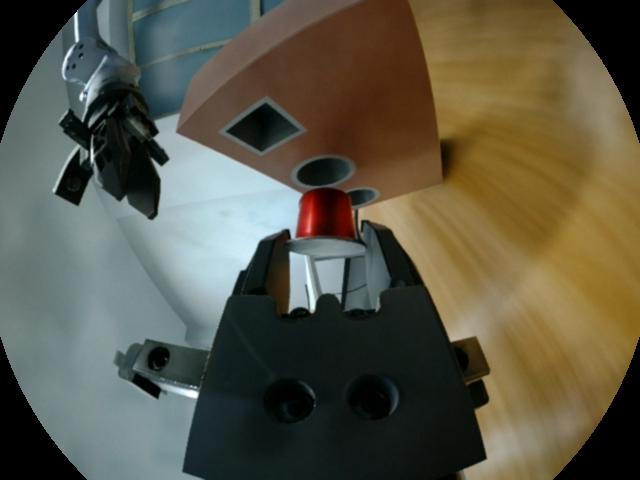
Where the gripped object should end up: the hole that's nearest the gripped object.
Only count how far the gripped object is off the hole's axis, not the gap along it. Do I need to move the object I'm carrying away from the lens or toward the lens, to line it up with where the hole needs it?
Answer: I need to move it away from the lens.
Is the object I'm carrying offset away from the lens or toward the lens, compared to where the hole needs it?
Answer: It's offset toward the lens.
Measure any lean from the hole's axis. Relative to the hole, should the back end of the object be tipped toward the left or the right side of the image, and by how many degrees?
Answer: Toward the right side, 10 degrees
